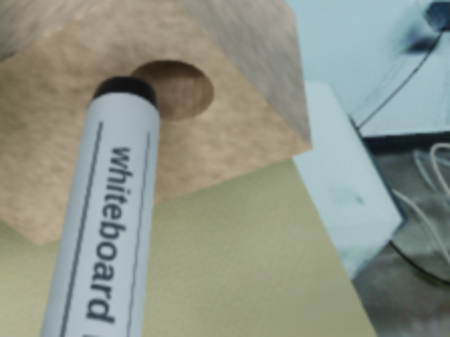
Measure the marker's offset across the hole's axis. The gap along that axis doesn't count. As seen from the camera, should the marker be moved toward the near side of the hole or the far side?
far

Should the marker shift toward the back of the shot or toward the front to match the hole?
Toward the back

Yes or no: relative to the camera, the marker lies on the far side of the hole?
No

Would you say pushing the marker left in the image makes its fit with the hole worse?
Yes

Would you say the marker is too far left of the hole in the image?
Yes
